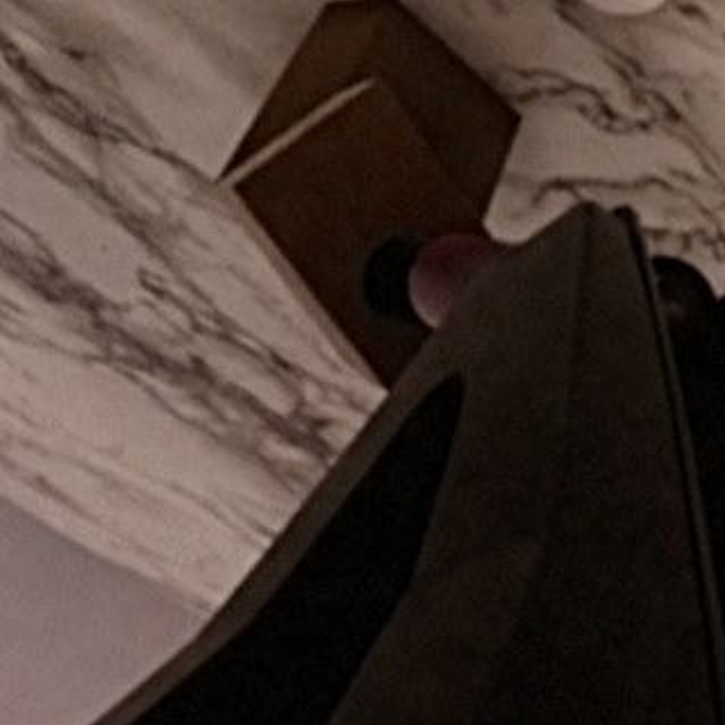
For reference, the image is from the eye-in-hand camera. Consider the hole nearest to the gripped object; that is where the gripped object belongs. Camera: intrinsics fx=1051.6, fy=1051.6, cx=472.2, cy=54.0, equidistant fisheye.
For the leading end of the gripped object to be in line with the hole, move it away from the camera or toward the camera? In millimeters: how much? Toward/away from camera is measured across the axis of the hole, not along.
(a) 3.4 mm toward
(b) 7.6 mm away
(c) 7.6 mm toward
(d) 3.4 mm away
d

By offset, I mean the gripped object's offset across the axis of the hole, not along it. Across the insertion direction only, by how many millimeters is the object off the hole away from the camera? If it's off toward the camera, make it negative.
-3.4 mm

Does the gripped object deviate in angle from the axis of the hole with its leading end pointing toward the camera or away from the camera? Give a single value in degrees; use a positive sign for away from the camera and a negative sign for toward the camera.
-1

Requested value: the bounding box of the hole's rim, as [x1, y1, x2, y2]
[363, 236, 449, 324]

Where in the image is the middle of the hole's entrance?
(407, 280)

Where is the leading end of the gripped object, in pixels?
(452, 282)

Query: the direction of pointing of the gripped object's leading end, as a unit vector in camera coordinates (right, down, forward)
[-0.35, 0.12, 0.93]

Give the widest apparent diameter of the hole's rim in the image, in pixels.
88 px

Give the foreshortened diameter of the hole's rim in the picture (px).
84 px

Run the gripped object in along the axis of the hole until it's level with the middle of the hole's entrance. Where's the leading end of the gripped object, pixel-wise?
(385, 266)

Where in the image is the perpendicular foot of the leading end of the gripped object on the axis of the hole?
(478, 300)

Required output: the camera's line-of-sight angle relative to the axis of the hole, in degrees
17 degrees

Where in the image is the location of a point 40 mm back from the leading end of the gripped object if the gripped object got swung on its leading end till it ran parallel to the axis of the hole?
(634, 324)
